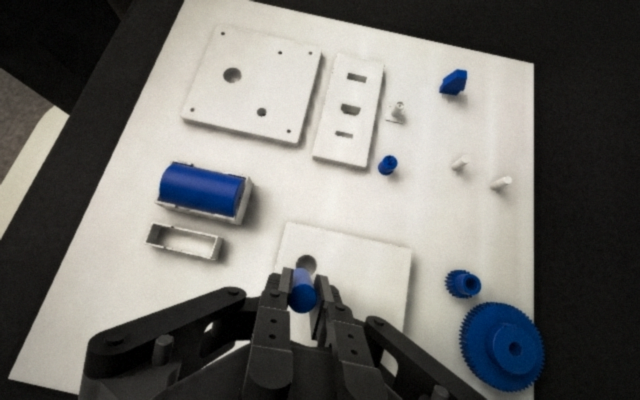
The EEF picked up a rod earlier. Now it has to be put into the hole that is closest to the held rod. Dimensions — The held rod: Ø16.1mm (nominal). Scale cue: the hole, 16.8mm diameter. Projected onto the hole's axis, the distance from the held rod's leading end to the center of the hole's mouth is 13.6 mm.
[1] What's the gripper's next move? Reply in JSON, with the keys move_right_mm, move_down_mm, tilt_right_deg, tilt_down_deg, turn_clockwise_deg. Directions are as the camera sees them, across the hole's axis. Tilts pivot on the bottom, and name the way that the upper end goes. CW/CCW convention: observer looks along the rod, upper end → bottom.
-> {"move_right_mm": 5.0, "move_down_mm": -9.8, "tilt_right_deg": -3, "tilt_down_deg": -12, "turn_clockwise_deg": 0}

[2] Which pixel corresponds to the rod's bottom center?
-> [299, 279]

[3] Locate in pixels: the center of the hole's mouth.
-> [306, 265]

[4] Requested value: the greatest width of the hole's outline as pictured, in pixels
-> 22 px

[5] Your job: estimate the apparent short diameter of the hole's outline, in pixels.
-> 21 px

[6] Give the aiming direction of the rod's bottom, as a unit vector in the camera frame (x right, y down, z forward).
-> [-0.10, 0.06, 0.99]

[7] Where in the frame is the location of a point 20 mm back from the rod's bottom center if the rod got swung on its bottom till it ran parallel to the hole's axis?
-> [299, 279]

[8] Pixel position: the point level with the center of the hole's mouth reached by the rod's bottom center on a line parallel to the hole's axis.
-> [300, 278]

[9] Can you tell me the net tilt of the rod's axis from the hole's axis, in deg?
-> 12°
